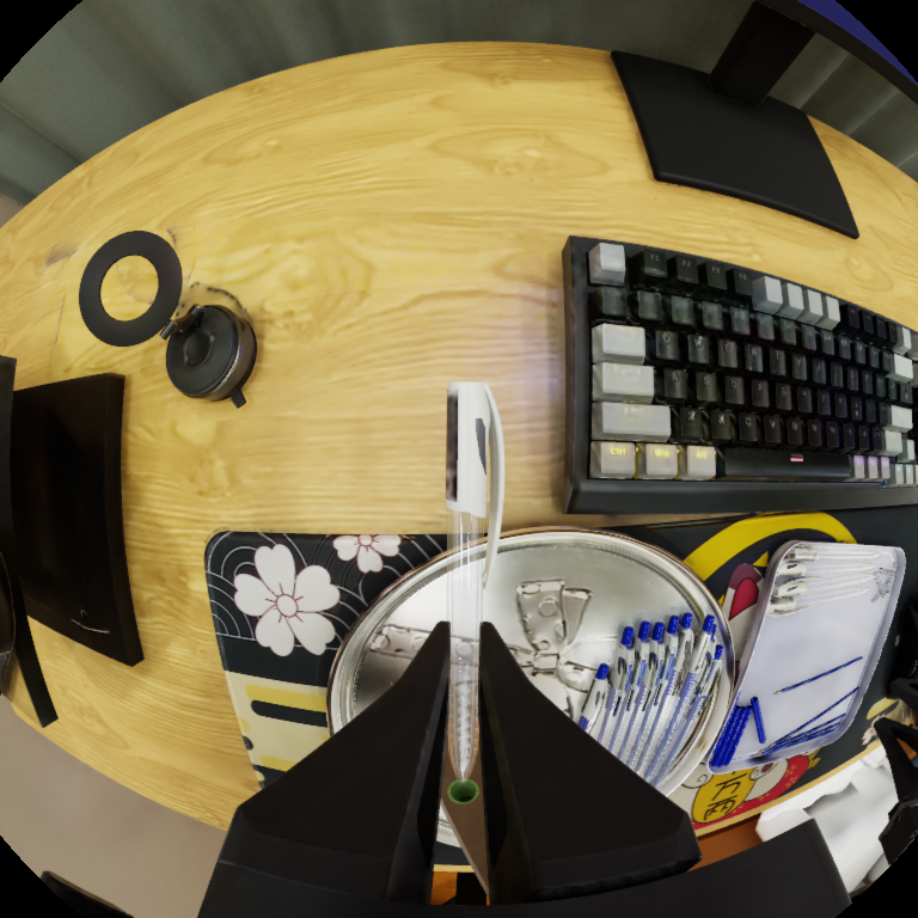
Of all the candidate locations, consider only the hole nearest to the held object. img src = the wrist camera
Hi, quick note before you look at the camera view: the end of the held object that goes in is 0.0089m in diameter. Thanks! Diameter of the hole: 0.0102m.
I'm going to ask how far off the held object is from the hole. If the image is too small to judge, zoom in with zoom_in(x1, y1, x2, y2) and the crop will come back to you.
zoom_in(380, 720, 530, 870)
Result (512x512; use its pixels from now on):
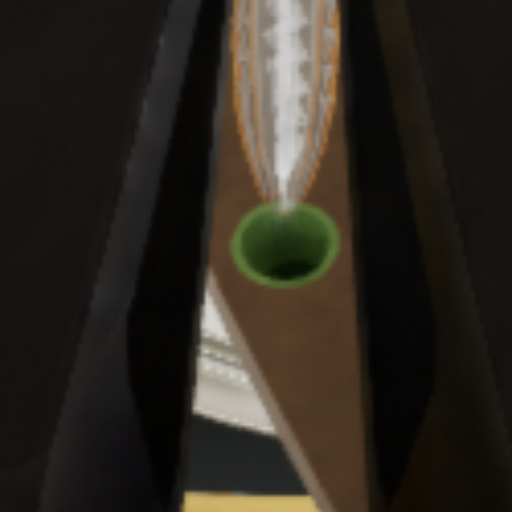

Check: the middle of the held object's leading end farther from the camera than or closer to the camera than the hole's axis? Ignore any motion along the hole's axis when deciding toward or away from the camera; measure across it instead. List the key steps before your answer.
Leading end at [283, 202], hole at [285, 243]
Gap along the axis ≈ 21.5 mm
Pushed straight in, it lands at [298, 277]
Its miss has a component of 35.9 px closer to the camera
Scale that way ≈ 7.27 px/mm
Offset = 35.9 / 7.27 = 4.9 mm
Final answer: Closer

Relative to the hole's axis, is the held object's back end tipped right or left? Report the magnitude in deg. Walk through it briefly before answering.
Leading end at [283, 202]
30 mm back along its center line: [286, 21]
If it were straight, that would be at [254, 60]
The difference has a component of 38.8 px right
At about 11.58 px/mm, that's 38.8 / 11.58 = 3.4 mm
Its back end leans asin(3.4 / 30) = 7° that way, so its leading end points left
Final answer: 7 degrees right

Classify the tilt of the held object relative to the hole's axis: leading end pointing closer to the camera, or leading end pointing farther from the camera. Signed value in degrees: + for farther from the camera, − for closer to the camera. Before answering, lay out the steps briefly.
Leading end at [283, 202]
30 mm back along its center line: [286, 21]
If it were straight, that would be at [254, 60]
The difference has a component of 36.0 px farther from the camera
At about 8.98 px/mm, that's 36.0 / 8.98 = 4.0 mm
Its back end leans asin(4.0 / 30) = 8° that way, so its leading end points closer to the camera
Final answer: -8
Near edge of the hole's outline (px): [292, 279]
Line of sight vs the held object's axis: 35 degrees
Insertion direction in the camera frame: [0.09, 0.94, 0.33]
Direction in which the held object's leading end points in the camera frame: [0.00, 0.98, 0.18]
